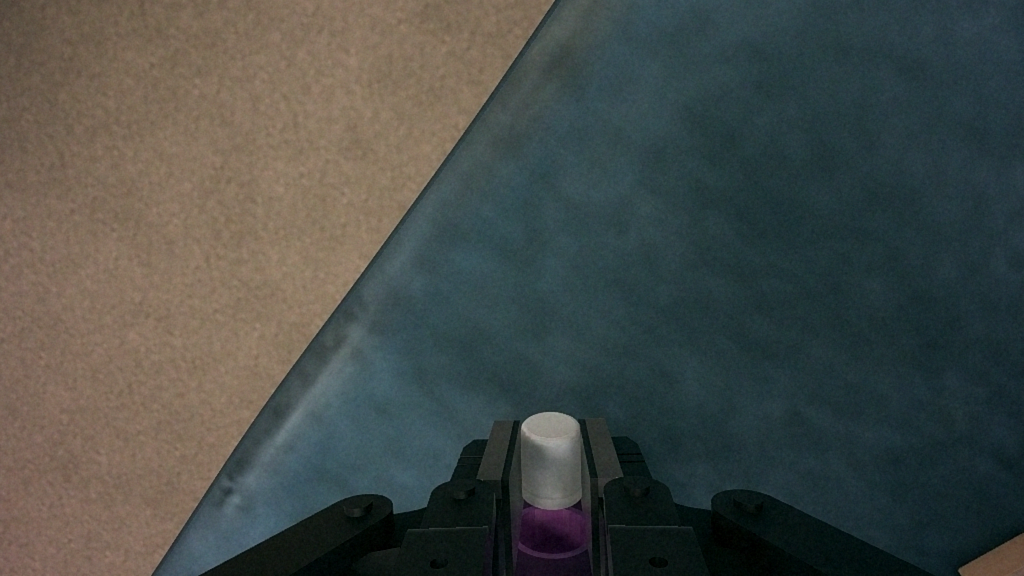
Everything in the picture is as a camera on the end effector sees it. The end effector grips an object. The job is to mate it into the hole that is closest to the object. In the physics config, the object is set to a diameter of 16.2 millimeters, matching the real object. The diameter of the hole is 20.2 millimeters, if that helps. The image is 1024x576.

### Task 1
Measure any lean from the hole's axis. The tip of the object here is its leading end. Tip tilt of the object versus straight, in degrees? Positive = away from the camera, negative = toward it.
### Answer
+5.5°
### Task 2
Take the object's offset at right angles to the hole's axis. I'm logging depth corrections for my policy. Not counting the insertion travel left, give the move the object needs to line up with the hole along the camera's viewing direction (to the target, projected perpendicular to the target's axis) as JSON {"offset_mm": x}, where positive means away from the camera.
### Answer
{"offset_mm": 3.5}
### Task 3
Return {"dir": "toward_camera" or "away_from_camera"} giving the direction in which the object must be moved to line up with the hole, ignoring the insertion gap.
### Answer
{"dir": "away_from_camera"}
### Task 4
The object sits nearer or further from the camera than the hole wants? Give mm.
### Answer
Nearer, 3.5 mm.
